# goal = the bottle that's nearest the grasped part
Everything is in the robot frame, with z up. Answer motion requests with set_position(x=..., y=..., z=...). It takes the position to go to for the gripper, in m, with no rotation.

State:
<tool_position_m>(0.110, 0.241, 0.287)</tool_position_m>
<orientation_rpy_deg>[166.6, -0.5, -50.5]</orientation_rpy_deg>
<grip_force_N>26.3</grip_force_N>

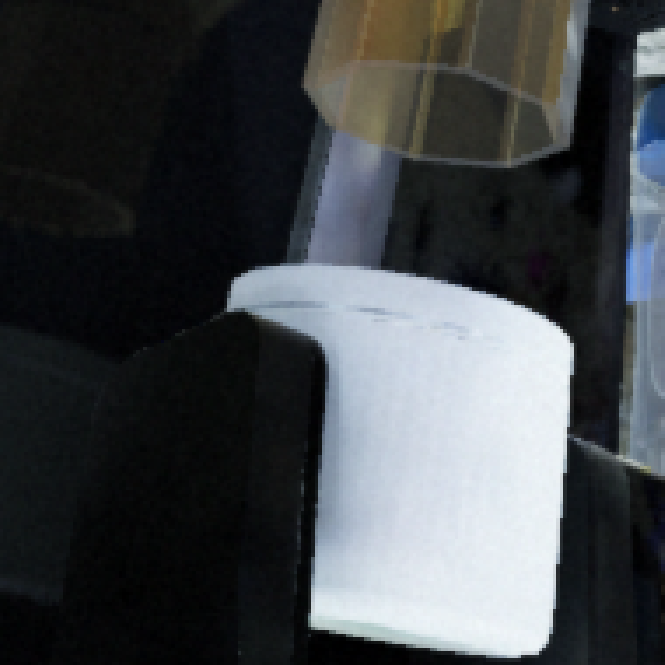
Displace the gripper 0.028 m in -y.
set_position(x=0.110, y=0.213, z=0.287)

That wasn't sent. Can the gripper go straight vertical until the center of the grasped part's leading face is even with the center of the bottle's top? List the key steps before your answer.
Now at (0.110, 0.241, 0.287)
Move by (0.000, 0.000, -0.019)
x: 0.110 + 0.000 = 0.110
y: 0.241 + 0.000 = 0.241
z: 0.287 - 0.019 = 0.268
So: set_position(x=0.110, y=0.241, z=0.268)
